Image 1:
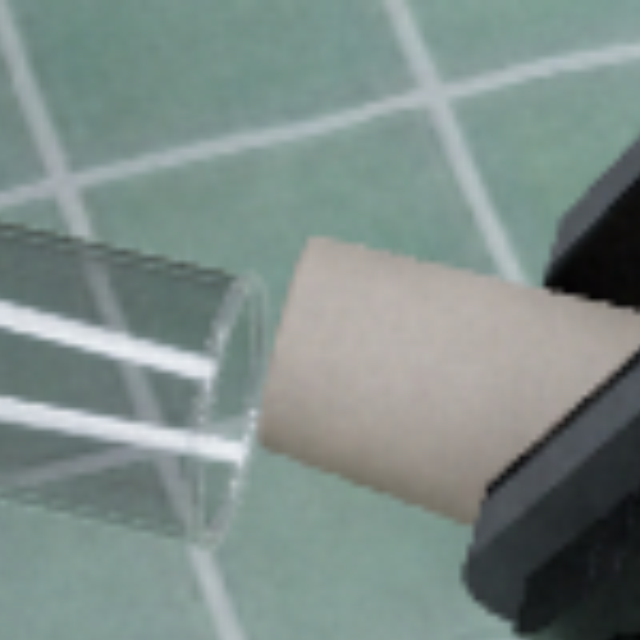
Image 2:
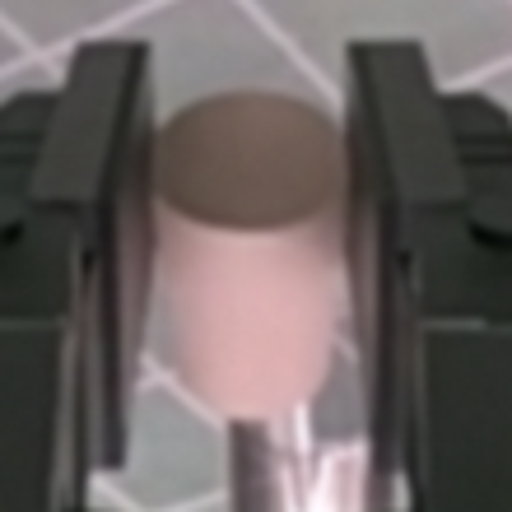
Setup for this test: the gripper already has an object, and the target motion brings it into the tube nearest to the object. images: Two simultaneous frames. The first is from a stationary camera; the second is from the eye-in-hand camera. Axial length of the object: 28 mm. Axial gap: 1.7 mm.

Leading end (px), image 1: (282, 341)
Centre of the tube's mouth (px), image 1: (237, 415)
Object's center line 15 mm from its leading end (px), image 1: (480, 401)
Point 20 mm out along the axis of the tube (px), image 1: (506, 476)
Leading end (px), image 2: (252, 360)
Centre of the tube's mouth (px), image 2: (317, 363)
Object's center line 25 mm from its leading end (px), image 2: (249, 178)
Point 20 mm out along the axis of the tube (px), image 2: (321, 243)
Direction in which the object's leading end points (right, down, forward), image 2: [0.03, 0.83, 0.56]
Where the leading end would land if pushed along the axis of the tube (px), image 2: (252, 369)
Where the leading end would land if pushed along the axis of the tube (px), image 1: (259, 335)

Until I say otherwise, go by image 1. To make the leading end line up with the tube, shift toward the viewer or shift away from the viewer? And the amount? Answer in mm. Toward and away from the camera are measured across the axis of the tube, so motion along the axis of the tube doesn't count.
Toward, 3 mm

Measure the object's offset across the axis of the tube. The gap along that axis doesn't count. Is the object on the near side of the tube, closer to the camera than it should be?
No

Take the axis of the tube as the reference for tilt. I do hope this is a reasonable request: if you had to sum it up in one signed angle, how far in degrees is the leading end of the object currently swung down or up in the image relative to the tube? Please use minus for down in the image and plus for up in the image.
+4.2°

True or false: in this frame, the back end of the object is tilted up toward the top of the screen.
False

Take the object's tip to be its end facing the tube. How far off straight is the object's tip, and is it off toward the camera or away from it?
6.0°, toward the camera

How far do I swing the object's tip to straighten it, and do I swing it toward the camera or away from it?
6.0°, away from the camera
